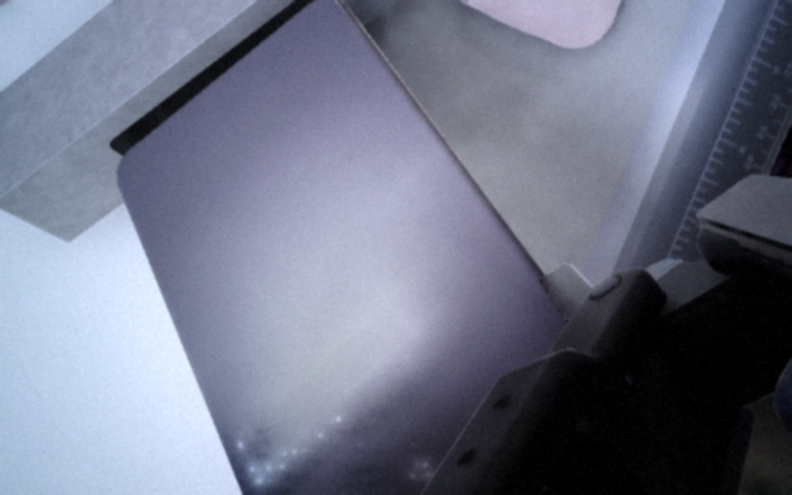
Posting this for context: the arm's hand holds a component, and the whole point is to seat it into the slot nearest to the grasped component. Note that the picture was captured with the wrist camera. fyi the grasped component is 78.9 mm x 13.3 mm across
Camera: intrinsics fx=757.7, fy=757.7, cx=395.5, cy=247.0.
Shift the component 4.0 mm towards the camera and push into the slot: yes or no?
No. That move goes the wrong way. Swing the component's rear end 8 deg left and 4 deg towards the camera, pivoting on its leading end. Shift the component 4.0 mm away from the camera. Then push it straight in.
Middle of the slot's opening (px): [226, 79]
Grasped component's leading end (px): [228, 87]
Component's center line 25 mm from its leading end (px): [262, 149]
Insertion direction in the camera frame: [-0.33, -0.75, 0.57]
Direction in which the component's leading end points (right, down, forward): [-0.46, -0.74, 0.49]
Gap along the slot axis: 8.5 mm
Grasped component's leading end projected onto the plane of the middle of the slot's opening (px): [222, 68]
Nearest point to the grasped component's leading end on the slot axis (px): [233, 98]
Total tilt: 9 deg
